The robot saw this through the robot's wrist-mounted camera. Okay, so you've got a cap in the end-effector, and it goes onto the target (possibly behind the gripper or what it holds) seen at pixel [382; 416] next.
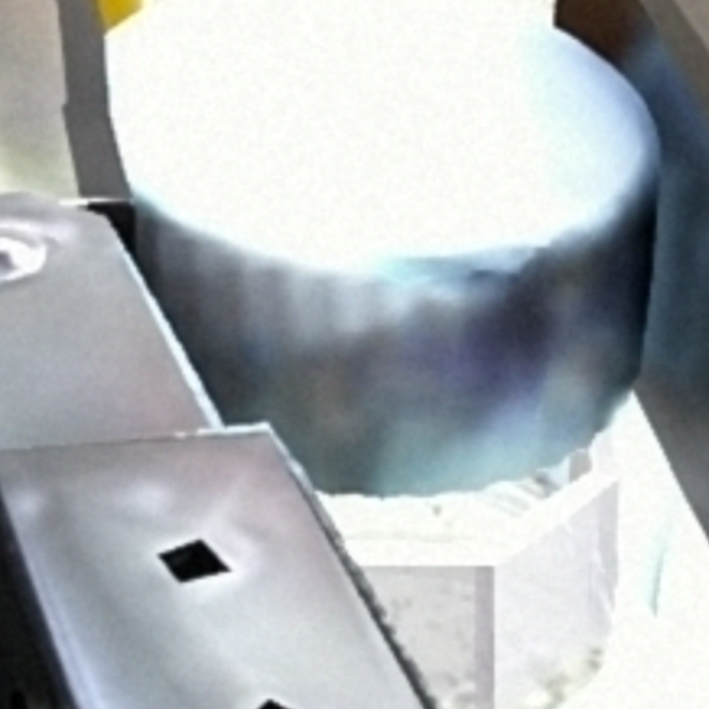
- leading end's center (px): (341, 322)
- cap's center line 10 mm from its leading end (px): (351, 171)
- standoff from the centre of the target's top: 6.7 mm
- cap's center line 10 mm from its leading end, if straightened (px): (338, 172)
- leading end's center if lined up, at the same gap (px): (381, 320)
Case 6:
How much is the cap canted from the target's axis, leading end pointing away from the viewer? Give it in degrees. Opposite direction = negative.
-1
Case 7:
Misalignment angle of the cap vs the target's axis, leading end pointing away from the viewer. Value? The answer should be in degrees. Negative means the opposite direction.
-1
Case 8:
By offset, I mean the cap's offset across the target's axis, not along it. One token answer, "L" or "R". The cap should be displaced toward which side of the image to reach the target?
R
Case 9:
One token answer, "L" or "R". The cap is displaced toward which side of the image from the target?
L
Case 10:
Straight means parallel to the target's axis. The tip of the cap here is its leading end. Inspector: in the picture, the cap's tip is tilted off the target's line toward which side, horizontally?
Left
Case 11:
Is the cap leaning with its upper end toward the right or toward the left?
Its upper end is leaning toward the right.
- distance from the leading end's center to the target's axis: 2.2 mm
